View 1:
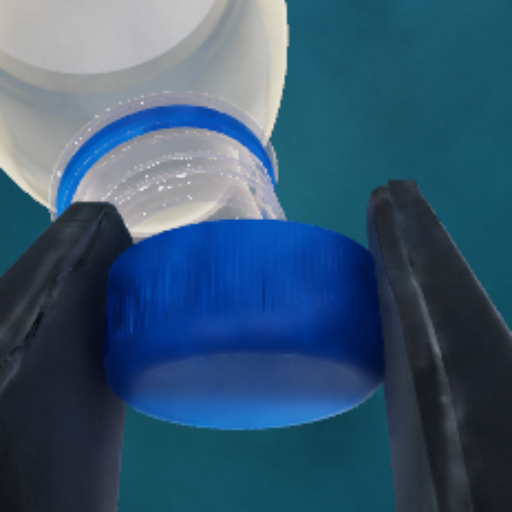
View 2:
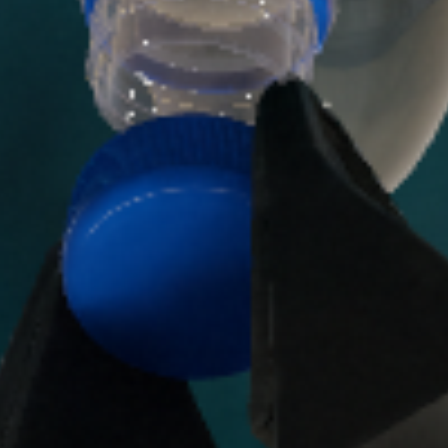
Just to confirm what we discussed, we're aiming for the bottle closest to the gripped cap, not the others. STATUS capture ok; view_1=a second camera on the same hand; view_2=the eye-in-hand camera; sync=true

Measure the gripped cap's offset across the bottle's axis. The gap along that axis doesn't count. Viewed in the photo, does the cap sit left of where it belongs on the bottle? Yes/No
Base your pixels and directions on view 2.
No
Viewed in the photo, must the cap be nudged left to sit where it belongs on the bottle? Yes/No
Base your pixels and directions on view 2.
Yes
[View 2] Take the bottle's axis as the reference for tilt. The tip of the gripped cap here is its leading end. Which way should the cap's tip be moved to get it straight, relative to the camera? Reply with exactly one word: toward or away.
toward
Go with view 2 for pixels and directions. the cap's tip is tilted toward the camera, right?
no
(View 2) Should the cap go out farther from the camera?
No
